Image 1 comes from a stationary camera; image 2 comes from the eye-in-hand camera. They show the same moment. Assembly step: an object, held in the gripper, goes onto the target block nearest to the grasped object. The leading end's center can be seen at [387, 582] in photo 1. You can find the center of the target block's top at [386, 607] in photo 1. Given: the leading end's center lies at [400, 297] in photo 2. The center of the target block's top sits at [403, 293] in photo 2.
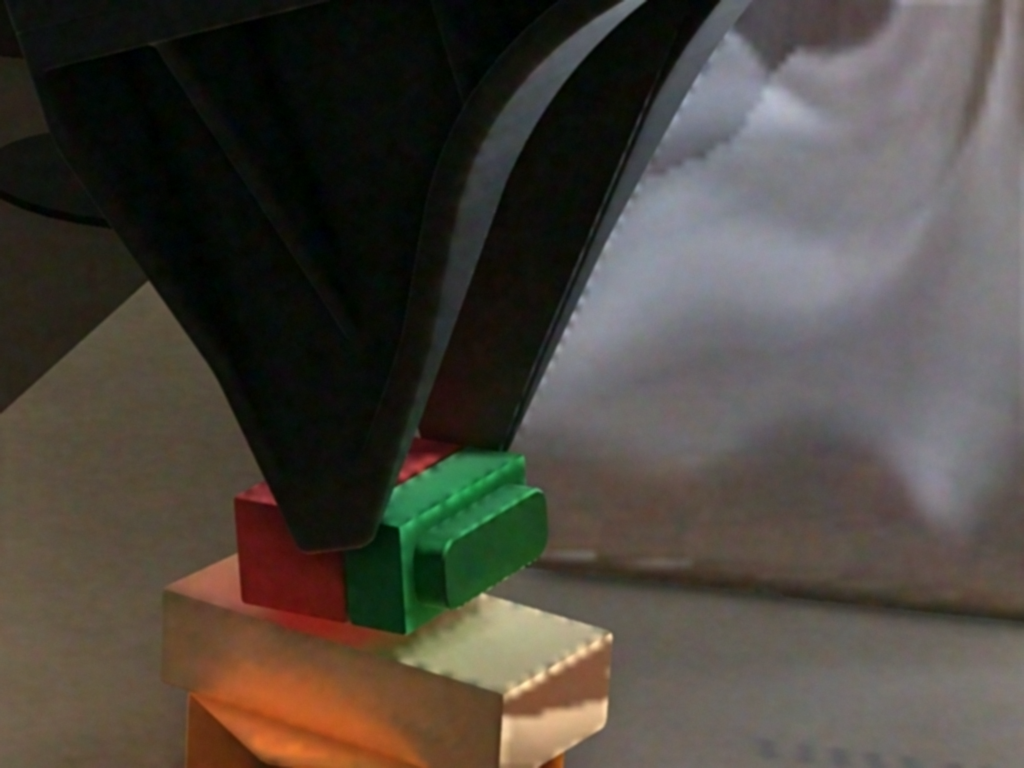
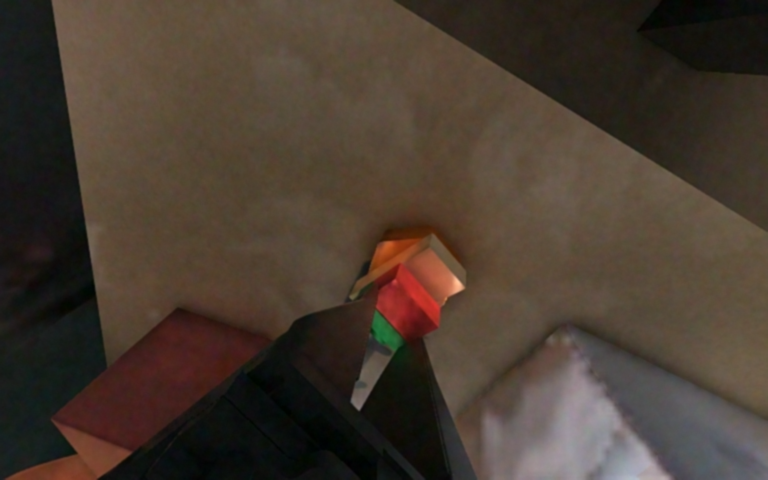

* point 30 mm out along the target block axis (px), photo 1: [397, 405]
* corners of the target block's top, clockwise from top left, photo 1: [157, 585], [279, 529], [617, 629], [504, 693]
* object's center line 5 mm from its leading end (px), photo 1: [384, 548]
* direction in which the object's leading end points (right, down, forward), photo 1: [0.05, 0.95, 0.32]
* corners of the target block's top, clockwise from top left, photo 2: [347, 297], [429, 246], [467, 289], [382, 330]
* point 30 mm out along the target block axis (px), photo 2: [390, 336]
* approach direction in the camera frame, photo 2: [0.24, -0.50, 0.83]
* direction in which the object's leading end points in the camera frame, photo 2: [0.21, -0.41, 0.89]
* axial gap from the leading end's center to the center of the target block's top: 0.42 cm
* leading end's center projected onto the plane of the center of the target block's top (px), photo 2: [401, 292]
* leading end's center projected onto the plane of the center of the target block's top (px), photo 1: [385, 610]
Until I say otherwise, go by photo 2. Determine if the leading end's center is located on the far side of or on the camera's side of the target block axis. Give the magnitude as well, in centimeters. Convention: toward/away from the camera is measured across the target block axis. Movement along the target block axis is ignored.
0.01 cm to the camera's side
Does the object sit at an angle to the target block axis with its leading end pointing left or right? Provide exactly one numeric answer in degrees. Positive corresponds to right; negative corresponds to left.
-1
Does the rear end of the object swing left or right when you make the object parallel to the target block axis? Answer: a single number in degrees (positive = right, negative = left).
-1
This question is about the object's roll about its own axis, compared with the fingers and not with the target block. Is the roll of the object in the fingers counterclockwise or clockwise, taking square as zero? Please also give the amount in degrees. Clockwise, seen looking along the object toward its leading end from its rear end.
0 deg
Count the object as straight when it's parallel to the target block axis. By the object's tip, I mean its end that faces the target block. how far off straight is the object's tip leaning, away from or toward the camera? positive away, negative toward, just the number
+6°
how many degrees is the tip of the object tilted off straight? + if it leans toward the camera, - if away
-6°
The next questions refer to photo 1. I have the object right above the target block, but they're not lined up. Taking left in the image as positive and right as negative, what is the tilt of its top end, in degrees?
6°
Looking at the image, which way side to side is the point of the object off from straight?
Right
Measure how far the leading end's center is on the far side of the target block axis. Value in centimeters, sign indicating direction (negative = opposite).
-0.09
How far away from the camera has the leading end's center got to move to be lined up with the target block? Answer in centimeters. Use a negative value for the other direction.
0.09
